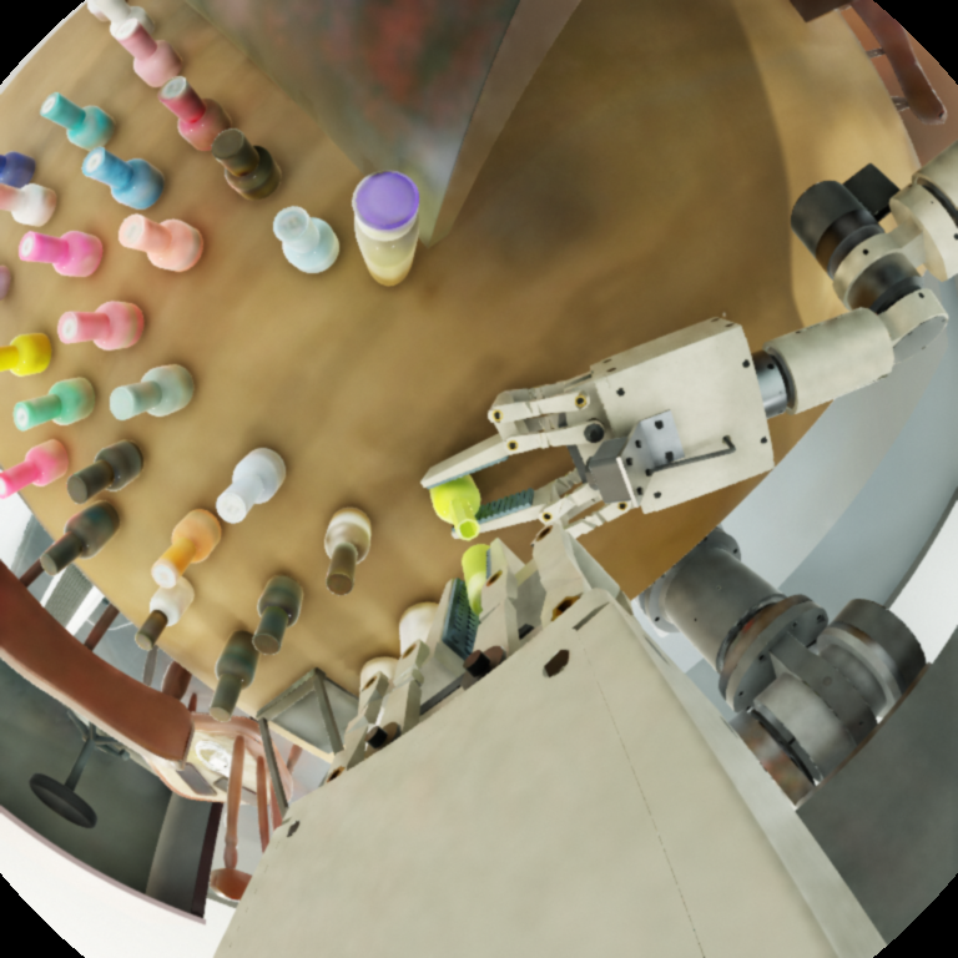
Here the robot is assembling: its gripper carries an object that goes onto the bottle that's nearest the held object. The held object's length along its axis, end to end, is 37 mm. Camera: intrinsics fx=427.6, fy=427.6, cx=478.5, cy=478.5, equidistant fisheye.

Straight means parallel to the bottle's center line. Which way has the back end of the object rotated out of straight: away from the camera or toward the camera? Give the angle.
Toward the camera, 5°

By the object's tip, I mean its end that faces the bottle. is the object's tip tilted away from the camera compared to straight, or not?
yes

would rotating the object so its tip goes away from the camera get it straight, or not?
no
